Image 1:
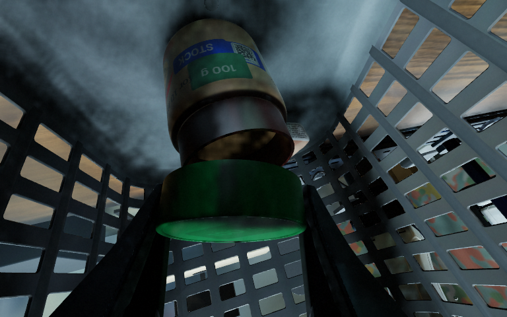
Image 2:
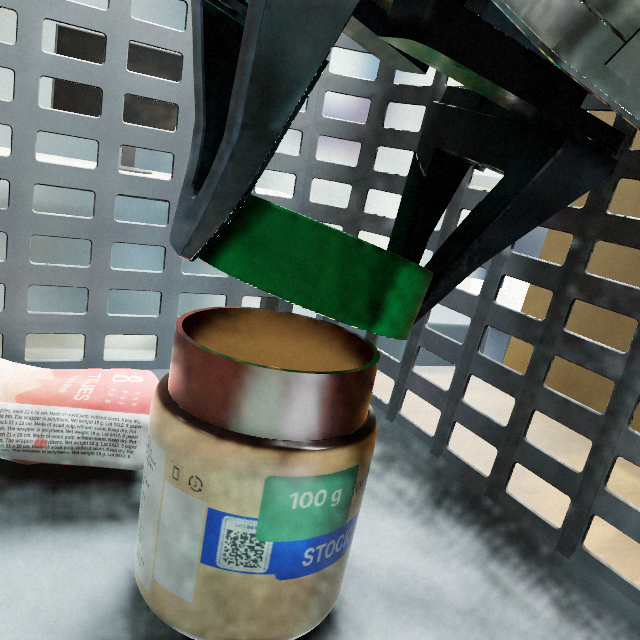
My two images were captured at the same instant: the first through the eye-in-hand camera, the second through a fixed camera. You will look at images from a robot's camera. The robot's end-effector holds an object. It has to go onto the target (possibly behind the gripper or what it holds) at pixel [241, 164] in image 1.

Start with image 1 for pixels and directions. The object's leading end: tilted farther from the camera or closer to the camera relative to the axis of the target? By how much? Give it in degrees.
1 degree farther
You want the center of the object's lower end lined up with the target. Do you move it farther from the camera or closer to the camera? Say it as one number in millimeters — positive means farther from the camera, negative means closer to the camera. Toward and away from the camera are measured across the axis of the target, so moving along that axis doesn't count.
-3.0
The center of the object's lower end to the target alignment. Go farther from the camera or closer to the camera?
Closer
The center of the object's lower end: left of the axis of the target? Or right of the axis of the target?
Left
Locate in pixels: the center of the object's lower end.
(234, 190)
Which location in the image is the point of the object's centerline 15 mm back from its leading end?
(233, 221)
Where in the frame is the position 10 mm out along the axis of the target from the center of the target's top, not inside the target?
(245, 181)
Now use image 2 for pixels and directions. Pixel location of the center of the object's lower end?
(301, 294)
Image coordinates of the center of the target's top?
(279, 335)
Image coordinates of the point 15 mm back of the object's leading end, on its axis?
(320, 246)
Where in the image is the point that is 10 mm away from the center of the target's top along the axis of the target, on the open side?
(285, 302)
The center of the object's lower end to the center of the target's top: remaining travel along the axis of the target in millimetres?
11.8 mm
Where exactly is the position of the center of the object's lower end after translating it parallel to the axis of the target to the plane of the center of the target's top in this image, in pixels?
(294, 332)
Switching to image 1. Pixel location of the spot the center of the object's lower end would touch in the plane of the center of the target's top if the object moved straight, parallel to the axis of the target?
(229, 170)
